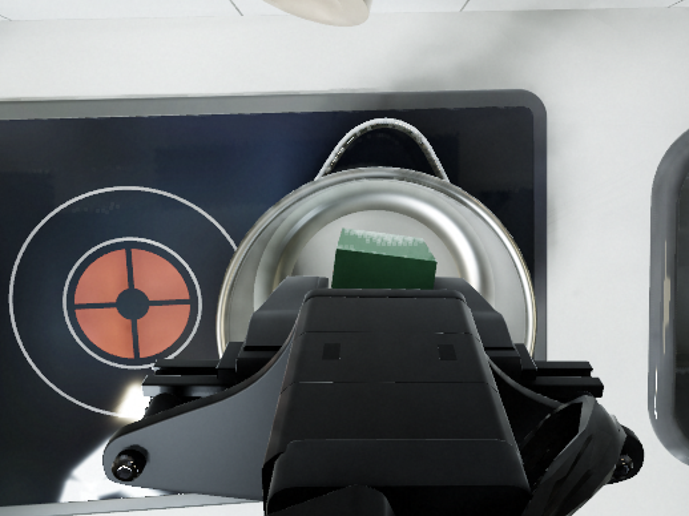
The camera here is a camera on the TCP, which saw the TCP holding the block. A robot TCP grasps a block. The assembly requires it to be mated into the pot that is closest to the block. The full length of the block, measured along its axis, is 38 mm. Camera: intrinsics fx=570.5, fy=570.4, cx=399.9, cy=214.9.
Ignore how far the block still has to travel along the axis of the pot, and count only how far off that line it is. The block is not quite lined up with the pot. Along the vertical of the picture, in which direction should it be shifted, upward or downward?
Downward
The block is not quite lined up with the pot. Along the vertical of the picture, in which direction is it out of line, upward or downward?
Upward
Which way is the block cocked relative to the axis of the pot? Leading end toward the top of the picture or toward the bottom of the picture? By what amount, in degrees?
up, 1 degree
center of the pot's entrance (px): (379, 328)
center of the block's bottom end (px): (375, 287)
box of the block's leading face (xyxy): [328, 227, 422, 346]
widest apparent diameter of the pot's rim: 306 px
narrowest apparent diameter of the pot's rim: 295 px
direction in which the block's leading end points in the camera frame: [-0.06, -0.12, 0.99]
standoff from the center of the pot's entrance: 29 mm
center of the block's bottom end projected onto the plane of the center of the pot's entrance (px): (372, 270)
